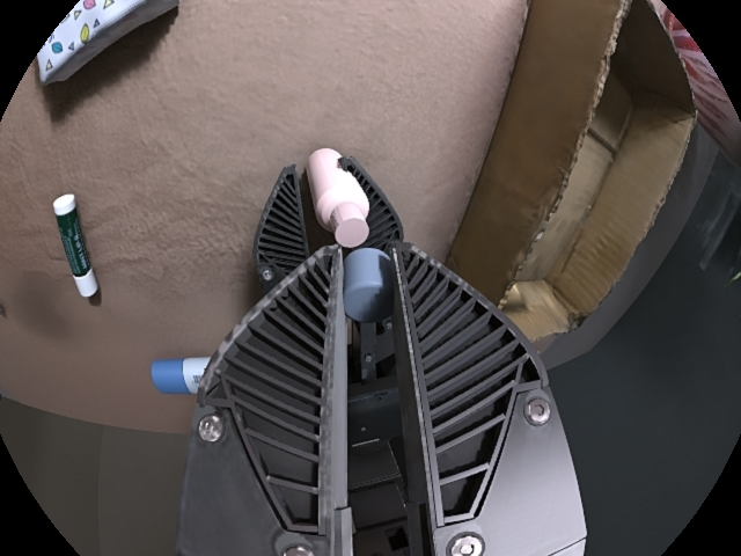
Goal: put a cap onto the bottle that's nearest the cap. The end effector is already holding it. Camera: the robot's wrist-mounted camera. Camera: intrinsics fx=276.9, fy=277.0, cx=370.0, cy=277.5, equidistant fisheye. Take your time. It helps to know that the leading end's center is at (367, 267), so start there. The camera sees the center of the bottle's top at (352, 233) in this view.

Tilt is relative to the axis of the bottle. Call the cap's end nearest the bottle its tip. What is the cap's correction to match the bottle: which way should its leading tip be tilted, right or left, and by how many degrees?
Left, 12 degrees
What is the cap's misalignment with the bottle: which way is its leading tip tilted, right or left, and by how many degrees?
Right, 12 degrees
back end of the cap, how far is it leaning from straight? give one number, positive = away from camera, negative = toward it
-5°
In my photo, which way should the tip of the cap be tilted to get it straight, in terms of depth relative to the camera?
Toward the camera
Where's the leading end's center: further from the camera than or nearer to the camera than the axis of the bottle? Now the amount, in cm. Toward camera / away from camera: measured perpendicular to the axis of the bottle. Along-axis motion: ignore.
Further, 0.20 cm
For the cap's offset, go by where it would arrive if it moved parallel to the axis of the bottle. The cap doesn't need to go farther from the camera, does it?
No, it doesn't.
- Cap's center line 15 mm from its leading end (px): (369, 305)
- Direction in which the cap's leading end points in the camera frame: [-0.04, -0.66, 0.75]
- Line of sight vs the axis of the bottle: 35 degrees
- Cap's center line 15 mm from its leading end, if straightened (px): (382, 305)
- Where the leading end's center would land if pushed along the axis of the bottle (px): (355, 237)
